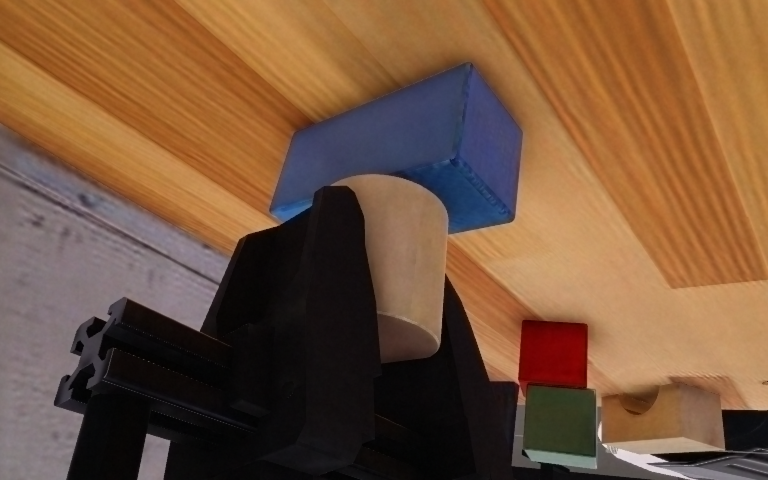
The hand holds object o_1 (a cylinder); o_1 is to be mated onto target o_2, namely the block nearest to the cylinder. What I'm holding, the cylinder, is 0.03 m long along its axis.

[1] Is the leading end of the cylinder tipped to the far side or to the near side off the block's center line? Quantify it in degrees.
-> 4.8° to the far side

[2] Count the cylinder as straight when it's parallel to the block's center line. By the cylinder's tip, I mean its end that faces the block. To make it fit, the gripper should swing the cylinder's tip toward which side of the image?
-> Right

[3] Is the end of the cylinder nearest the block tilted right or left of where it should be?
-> left

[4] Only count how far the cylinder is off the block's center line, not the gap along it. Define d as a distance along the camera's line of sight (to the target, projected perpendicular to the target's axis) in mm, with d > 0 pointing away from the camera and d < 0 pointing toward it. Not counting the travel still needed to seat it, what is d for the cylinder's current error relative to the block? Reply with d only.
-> -18

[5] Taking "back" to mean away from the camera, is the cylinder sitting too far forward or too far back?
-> too far forward

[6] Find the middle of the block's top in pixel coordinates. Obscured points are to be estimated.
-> (383, 218)

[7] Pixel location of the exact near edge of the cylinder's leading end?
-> (390, 173)

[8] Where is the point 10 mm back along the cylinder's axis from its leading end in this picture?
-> (377, 252)

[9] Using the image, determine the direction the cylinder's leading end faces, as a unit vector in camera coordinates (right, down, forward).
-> [0.12, -0.84, 0.53]

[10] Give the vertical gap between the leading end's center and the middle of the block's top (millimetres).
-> 9

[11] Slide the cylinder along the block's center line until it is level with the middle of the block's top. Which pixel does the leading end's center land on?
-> (389, 180)

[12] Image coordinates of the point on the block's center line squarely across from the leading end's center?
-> (376, 249)
